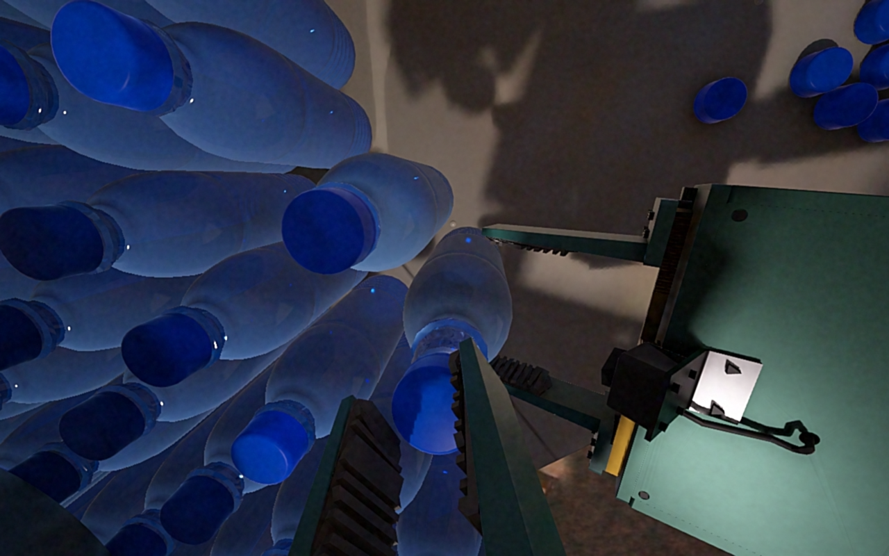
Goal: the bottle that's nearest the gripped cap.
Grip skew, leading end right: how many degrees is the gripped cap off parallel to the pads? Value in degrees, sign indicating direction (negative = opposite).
0

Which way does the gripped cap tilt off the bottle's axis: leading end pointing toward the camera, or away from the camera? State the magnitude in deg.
away, 10°

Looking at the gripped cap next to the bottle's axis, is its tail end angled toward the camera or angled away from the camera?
toward

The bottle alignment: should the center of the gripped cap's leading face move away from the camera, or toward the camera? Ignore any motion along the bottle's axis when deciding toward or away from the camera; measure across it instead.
toward
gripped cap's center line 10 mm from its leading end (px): (436, 407)
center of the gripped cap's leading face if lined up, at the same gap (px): (443, 386)
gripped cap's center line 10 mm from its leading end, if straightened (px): (438, 412)
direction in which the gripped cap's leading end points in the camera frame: [0.18, -0.09, 0.98]
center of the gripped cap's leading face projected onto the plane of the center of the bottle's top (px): (443, 384)
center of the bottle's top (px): (445, 377)

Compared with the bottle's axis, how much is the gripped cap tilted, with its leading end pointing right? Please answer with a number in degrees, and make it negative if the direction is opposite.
6
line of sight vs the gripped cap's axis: 27°
